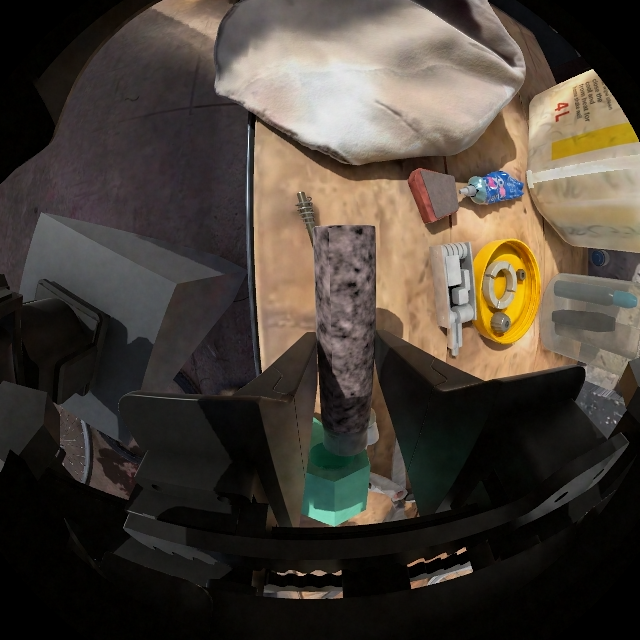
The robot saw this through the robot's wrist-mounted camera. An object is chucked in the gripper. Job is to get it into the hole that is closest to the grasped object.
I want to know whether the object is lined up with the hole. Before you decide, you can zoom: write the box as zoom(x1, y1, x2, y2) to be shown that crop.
zoom(240, 300, 490, 550)
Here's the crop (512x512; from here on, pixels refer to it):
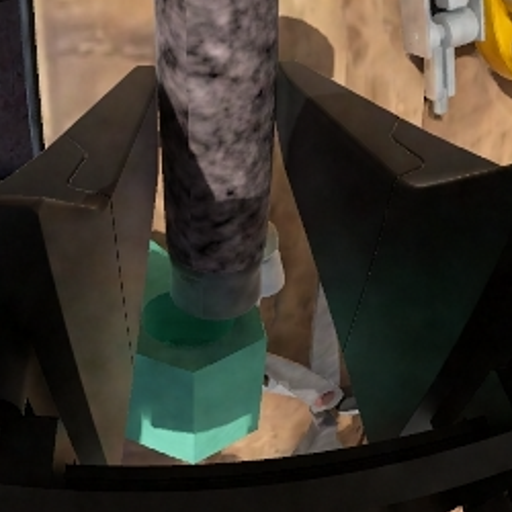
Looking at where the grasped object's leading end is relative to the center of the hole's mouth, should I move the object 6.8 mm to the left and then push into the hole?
No. Swing the object's tail end 6 degrees away from the viewer, pivoting on its leading end. Then make that move, and slide it straight in.
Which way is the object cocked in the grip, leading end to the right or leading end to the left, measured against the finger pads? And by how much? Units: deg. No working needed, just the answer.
0 degrees
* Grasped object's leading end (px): [215, 290]
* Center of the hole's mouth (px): [187, 316]
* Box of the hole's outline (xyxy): [141, 288, 234, 347]
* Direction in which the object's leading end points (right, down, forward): [0.04, 0.95, 0.30]
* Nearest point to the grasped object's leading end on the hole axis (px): [187, 290]
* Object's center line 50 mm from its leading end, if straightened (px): [216, 96]
